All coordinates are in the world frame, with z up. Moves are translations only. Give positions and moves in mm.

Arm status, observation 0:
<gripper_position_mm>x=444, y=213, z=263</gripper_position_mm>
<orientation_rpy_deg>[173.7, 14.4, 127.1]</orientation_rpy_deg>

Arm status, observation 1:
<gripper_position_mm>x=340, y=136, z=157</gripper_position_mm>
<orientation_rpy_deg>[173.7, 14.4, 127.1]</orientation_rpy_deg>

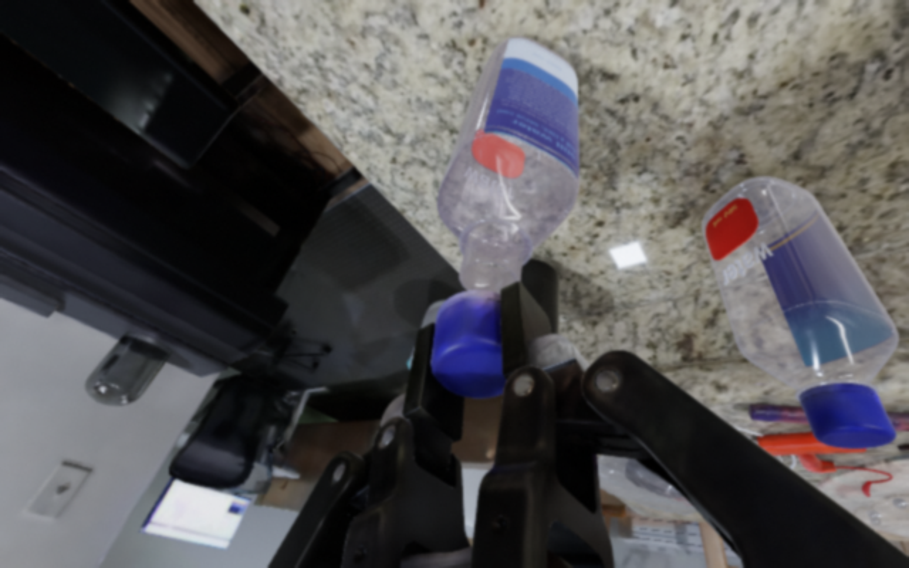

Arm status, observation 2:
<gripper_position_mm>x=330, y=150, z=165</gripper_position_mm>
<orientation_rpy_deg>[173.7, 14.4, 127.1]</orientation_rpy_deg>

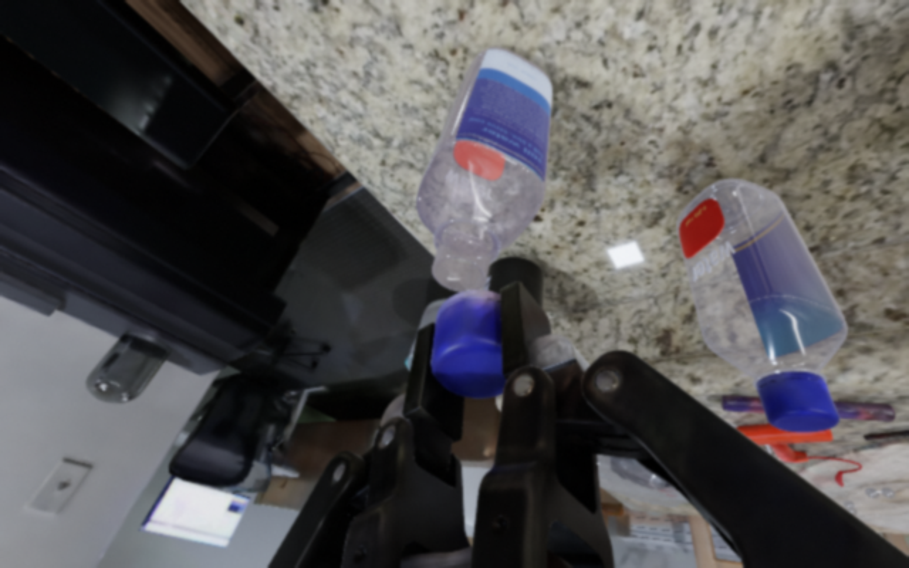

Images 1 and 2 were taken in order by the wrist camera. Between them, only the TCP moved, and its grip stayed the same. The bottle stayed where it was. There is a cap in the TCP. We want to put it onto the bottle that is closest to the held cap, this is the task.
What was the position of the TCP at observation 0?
x=444, y=213, z=263

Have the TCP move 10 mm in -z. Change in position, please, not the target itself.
x=0, y=0, z=-10
